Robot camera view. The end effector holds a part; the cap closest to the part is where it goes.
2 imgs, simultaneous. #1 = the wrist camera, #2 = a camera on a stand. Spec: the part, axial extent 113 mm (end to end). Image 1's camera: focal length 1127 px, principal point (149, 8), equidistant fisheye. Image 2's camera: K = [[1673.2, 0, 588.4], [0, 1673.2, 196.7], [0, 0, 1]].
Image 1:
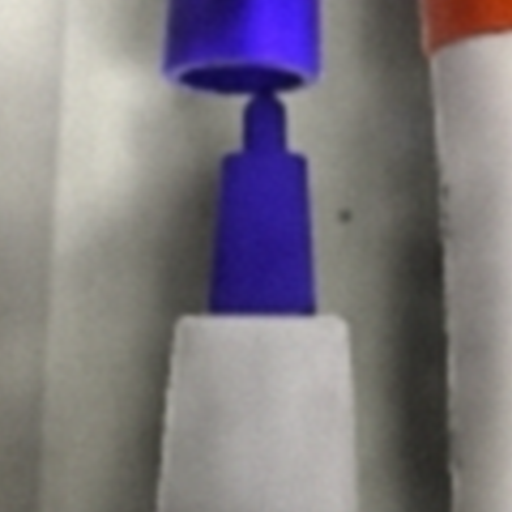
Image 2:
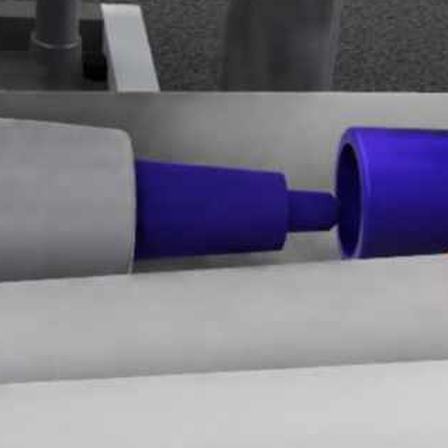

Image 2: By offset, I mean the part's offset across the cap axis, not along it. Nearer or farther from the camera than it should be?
nearer
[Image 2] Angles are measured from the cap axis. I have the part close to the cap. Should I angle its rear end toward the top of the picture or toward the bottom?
Bottom
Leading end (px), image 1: (265, 86)
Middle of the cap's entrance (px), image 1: (241, 80)
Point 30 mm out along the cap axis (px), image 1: (230, 399)
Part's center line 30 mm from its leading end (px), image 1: (260, 405)
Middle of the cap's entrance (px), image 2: (348, 200)
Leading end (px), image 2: (348, 211)
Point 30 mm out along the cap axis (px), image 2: (43, 205)
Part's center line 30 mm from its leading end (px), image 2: (40, 209)
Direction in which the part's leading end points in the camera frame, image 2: [0.93, 0.01, 0.38]
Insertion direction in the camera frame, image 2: [0.93, -0.02, 0.35]
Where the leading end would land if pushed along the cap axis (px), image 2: (352, 211)
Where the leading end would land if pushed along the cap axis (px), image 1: (265, 81)
